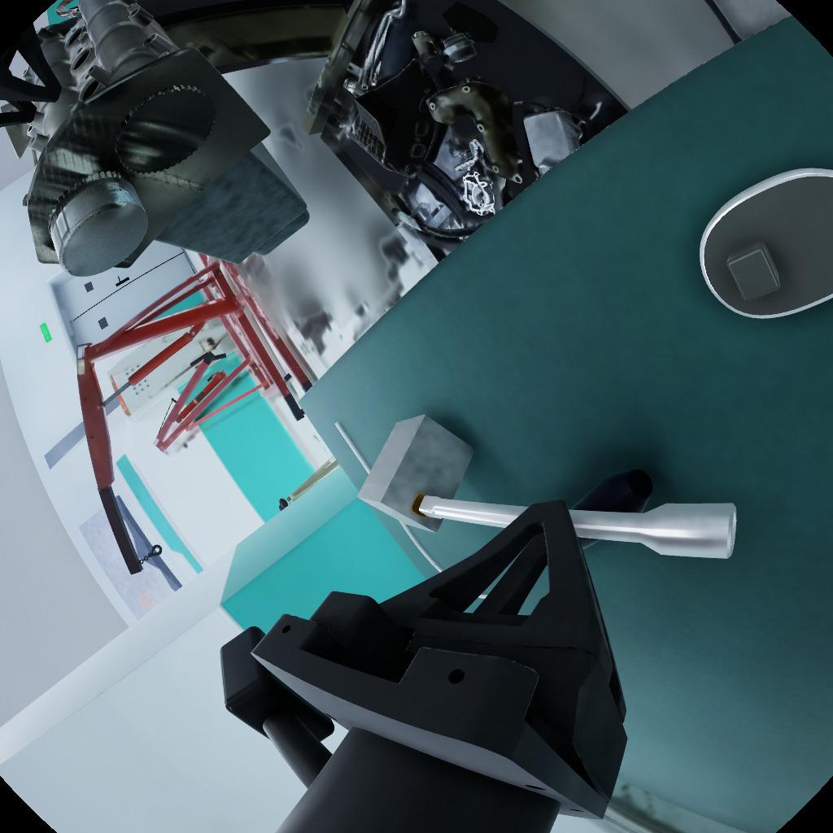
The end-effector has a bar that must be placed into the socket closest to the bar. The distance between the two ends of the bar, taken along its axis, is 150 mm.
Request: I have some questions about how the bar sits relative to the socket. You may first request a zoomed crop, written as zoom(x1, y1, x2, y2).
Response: zoom(380, 450, 480, 550)
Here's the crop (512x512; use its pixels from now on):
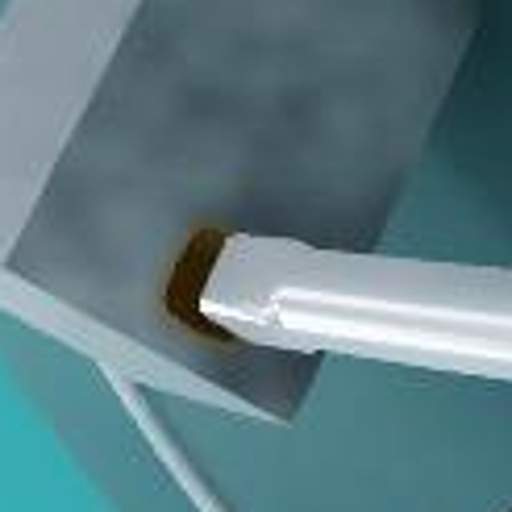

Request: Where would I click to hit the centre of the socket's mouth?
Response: (217,285)

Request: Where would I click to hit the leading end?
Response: (238,287)

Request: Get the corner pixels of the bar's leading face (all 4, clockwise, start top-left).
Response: (225,228), (285,267), (251,345), (189,308)

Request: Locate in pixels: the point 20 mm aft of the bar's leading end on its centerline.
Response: (363,305)

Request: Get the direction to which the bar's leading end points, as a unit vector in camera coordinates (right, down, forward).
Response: [-0.59, 0.10, 0.80]

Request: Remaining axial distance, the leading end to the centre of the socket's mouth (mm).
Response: 3.2 mm

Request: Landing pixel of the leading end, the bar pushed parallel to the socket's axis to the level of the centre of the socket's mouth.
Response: (224,285)

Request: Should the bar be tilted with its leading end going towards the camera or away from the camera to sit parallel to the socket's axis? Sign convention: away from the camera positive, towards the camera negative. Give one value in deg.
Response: 10

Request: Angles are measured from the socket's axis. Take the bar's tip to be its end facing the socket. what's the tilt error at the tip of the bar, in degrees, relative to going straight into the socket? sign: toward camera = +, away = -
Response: +10°

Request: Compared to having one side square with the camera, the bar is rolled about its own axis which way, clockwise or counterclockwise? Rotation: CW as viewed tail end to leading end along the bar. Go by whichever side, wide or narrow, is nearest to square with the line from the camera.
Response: clockwise

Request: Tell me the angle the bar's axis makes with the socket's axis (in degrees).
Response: 10
